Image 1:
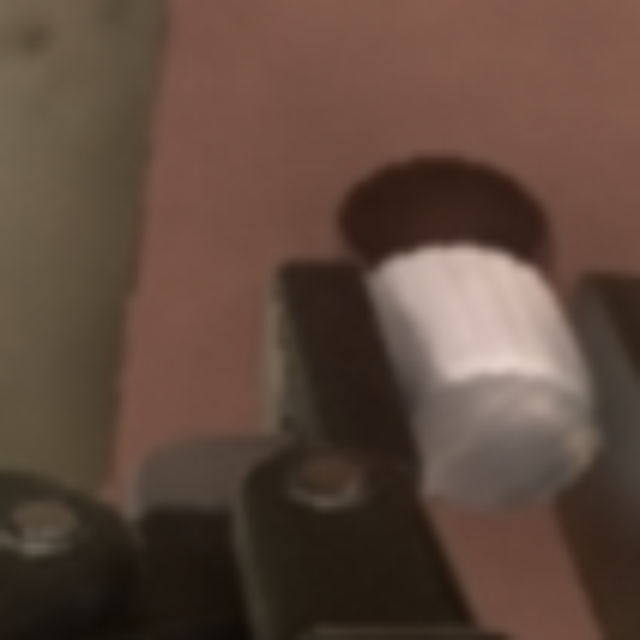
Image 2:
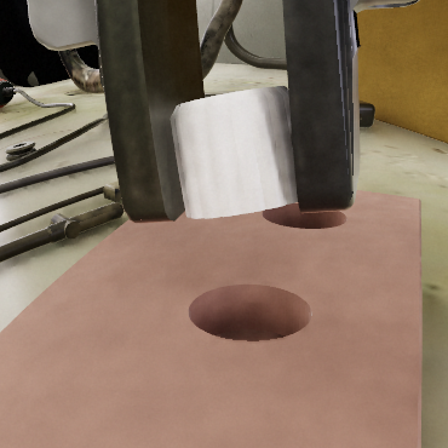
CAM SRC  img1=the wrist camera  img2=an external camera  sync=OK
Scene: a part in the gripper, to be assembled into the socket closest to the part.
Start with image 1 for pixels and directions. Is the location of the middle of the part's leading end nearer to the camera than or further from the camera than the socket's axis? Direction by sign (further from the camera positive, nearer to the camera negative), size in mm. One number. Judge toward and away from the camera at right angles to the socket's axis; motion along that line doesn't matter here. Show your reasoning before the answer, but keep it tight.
Image 1: leading end at (448, 328), socket at (443, 247)
Image 2: leading end at (249, 202), socket at (249, 309)
Let g be the gap along the axis, d the offset away from image 1's camera, and s the offset to the right in image 1
s ≈ 0.0 mm
In image 1 it looks 6.8 mm out along the axis: 0.39 g + 0.92 d = 6.8
In image 2 it looks 15.6 mm out along the axis: 0.86 g + 0.52 d + 0.04 s = 15.6
Solving: g = 18.4 mm, d = -0.4 mm
So: -0.4

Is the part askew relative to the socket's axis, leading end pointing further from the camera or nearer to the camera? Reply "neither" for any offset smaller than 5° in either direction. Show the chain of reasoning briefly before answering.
Leading end at (448, 328)
10 mm back along its center line: (476, 396)
If it were straight, that would be at (452, 382)
The difference has a component of 16.4 px further from the camera
At about 11.51 px/mm, that's 16.4 / 11.51 = 1.4 mm
Its rear end leans asin(1.4 / 10) = 8° that way, so its leading end points nearer to the camera
So: Nearer
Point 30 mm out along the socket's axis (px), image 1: (453, 395)
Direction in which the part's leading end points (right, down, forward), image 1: [-0.07, -0.41, 0.91]
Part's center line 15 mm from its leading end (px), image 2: (232, 101)
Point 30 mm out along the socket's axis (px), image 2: (250, 124)
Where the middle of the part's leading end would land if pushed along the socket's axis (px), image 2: (249, 311)
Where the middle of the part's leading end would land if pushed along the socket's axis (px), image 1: (442, 243)

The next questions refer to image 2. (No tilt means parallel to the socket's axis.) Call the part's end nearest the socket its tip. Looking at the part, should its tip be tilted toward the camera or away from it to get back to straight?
away

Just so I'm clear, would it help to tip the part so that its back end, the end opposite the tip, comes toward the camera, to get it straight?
Yes
